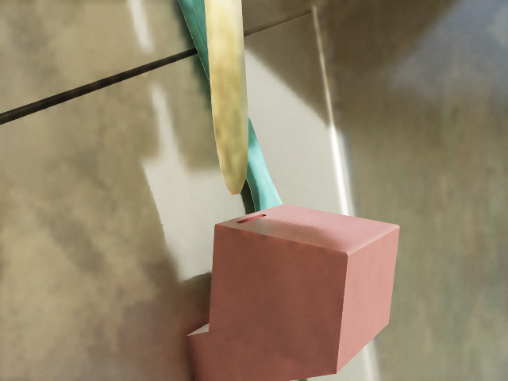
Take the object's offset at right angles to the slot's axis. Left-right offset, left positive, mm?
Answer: 5.0 mm

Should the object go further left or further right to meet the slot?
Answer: right

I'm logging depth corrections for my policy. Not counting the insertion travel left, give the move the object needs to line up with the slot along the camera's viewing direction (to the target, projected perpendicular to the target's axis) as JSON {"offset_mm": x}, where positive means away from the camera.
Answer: {"offset_mm": 5.6}

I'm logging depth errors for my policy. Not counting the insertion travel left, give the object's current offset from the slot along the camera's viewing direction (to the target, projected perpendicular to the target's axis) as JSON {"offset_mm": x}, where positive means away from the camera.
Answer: {"offset_mm": -5.6}

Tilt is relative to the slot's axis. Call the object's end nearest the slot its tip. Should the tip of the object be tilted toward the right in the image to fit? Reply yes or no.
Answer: no

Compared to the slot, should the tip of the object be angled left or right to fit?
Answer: Left.

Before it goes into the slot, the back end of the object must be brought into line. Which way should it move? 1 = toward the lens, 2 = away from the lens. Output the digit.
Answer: 1

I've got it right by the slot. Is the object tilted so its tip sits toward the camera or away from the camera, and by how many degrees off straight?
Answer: Tip toward the camera, 8°

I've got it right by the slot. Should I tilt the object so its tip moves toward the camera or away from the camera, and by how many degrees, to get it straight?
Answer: Tip away from the camera, 8°
